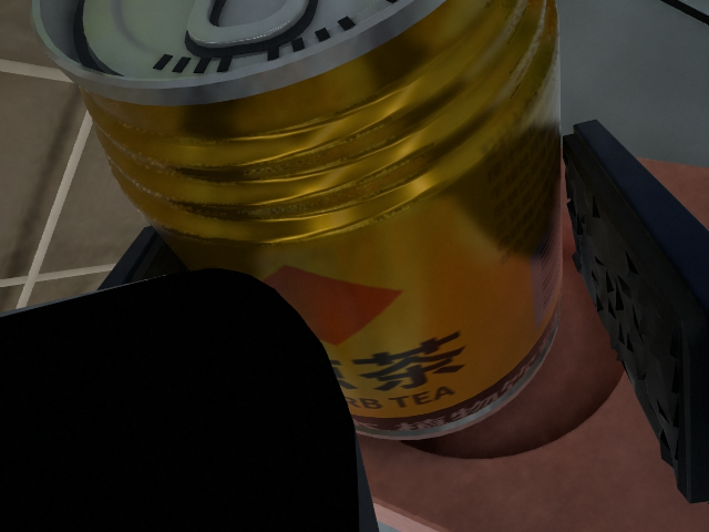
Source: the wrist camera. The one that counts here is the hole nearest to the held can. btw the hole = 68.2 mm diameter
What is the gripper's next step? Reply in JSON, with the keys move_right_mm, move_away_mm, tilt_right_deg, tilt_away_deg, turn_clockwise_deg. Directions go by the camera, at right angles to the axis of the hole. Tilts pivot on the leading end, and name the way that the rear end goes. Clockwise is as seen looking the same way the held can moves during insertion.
{"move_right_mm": 12.8, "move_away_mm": -3.5, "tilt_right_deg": 1, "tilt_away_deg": 2, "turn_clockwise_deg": 0}
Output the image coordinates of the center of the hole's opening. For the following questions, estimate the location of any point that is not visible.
(472, 311)
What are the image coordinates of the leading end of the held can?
(410, 299)
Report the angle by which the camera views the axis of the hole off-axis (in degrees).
32 deg
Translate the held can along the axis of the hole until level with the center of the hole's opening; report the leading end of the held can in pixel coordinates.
(415, 313)
